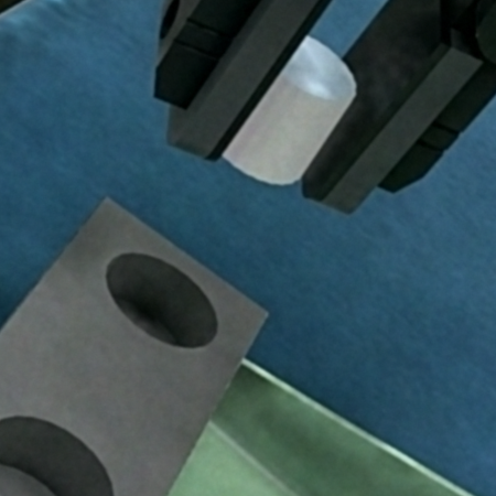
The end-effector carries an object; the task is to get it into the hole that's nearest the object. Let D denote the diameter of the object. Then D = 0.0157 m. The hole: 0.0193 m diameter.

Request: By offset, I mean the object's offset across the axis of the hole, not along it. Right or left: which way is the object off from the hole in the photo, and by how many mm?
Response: Left, 2.6 mm
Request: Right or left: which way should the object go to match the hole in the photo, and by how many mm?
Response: Right, 2.6 mm
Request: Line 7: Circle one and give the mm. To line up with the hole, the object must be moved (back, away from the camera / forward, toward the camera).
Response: Forward, toward the camera, 2.0 mm
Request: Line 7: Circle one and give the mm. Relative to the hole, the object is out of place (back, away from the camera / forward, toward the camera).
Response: Back, away from the camera, 2.0 mm
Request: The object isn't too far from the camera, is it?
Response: Yes, it is.
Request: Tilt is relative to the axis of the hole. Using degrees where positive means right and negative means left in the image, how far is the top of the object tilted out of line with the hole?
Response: -3.1°
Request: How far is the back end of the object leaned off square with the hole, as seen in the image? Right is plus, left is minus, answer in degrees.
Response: -3.1°
